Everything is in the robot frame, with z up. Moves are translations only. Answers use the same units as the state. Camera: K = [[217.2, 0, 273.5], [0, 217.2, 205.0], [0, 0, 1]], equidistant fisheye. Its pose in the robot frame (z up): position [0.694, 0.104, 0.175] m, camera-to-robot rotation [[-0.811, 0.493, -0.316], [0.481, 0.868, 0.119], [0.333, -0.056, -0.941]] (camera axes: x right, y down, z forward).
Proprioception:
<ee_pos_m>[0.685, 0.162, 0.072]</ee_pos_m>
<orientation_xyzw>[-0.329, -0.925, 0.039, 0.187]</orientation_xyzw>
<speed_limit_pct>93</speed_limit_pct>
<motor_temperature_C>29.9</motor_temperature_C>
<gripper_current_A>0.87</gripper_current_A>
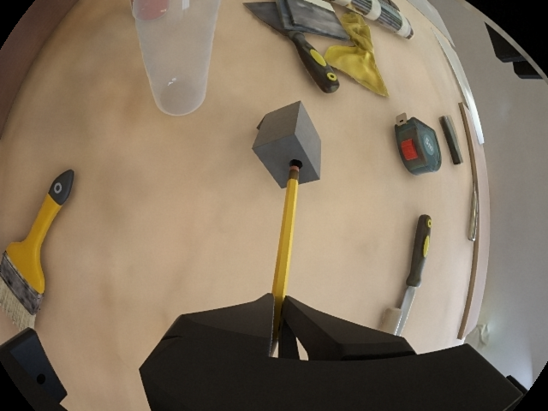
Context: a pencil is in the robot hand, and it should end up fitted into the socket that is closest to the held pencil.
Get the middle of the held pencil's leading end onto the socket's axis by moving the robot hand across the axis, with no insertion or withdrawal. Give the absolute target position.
[0.684, 0.161, 0.074]
